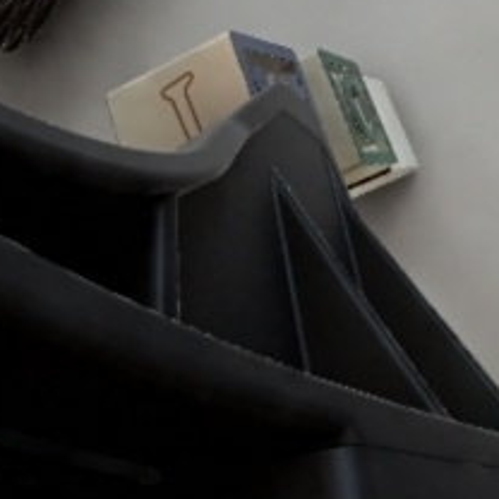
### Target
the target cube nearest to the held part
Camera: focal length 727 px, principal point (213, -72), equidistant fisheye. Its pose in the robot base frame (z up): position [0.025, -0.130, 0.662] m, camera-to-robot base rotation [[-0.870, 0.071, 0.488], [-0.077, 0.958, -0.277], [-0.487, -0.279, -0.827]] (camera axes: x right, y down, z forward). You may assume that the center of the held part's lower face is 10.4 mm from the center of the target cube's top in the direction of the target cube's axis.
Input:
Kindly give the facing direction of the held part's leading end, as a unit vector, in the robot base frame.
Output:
[-0.03, -0.01, -1.00]

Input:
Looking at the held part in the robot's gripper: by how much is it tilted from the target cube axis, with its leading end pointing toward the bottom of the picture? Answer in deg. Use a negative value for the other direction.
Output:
-0.7

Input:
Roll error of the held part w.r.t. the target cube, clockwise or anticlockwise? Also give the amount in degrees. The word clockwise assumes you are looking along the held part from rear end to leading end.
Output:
Clockwise, 0.6 degrees

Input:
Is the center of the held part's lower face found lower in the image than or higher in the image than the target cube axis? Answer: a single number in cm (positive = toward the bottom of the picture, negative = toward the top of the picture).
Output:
0.21

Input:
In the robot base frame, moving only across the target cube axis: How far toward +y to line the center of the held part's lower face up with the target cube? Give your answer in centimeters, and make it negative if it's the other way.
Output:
-0.21

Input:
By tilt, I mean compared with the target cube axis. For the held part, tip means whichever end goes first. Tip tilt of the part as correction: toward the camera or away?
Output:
As correction, the tip should be tilted 1.9° away from the camera.

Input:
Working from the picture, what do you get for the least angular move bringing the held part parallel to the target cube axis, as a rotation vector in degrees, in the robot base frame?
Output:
[1, -2, 0]

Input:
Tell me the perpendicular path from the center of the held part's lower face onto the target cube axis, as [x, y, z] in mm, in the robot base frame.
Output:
[-1.2, -2.1, 0.0]

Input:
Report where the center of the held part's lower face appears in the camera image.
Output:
(258, 139)

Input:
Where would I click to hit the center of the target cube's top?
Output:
(283, 131)

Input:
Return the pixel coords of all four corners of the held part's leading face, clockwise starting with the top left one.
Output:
(184, 104), (294, 49), (342, 176), (223, 224)

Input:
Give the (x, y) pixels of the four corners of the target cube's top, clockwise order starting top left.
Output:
(209, 99), (317, 46), (365, 164), (249, 213)

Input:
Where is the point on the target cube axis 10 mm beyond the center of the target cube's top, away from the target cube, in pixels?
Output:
(264, 129)

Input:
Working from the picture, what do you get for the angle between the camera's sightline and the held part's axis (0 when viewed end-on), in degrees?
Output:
27.7 degrees

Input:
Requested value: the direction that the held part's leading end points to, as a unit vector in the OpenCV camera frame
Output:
[0.52, 0.26, 0.81]

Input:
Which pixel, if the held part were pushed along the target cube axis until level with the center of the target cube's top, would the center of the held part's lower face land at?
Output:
(278, 140)

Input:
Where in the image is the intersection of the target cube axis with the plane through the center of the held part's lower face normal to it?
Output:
(264, 129)

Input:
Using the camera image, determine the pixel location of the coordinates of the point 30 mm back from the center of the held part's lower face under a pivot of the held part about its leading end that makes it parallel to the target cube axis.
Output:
(187, 134)

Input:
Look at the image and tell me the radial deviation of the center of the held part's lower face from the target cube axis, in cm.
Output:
0.24 cm
